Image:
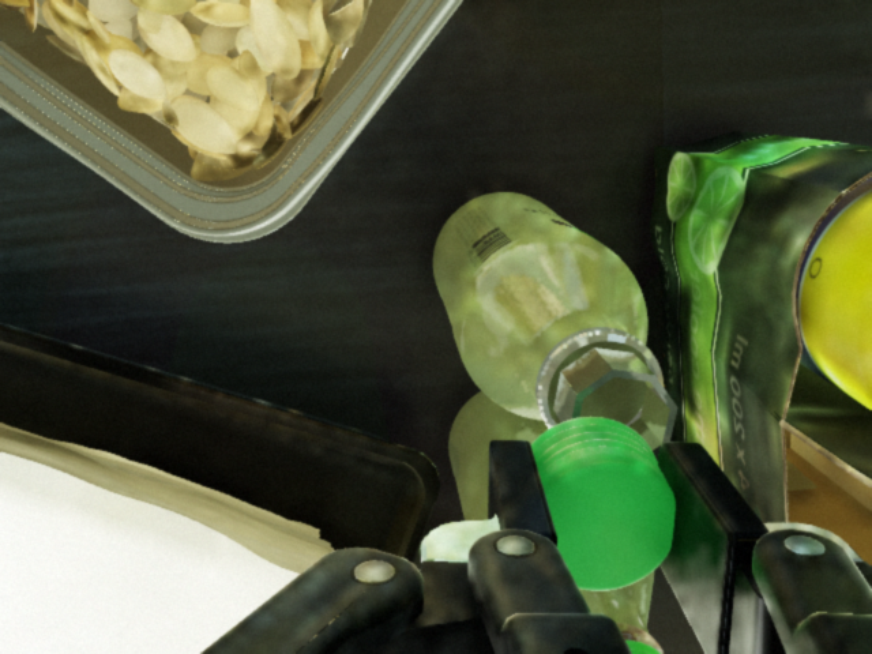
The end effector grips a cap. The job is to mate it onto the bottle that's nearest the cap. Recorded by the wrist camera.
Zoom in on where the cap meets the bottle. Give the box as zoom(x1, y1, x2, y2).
zoom(450, 250, 830, 630)
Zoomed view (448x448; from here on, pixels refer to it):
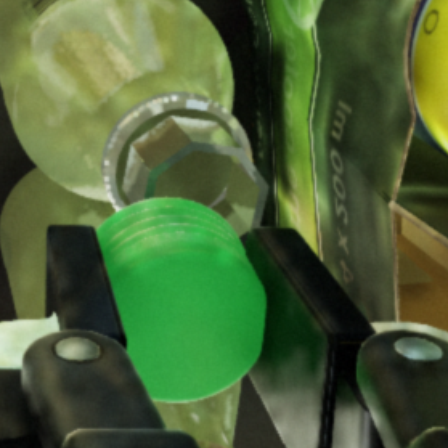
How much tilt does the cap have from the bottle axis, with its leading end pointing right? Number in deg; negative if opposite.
2.9
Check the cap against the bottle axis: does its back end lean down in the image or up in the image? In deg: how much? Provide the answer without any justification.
down, 2.9°
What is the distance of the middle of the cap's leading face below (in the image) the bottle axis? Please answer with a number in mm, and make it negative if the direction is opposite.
9.8
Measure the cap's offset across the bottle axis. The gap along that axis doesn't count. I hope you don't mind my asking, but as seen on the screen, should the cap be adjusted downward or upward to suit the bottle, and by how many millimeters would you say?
Upward, 9.8 mm
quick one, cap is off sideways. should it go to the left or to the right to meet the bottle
to the right
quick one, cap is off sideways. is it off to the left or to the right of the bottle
to the left
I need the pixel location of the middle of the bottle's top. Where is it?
(204, 203)
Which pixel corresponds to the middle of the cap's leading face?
(159, 269)
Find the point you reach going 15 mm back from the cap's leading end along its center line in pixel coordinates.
(177, 317)
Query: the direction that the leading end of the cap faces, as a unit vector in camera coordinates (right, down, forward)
[-0.02, -0.30, 0.95]
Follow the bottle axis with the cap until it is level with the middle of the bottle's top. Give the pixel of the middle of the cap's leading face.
(156, 263)
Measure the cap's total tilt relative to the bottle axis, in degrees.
4.1°
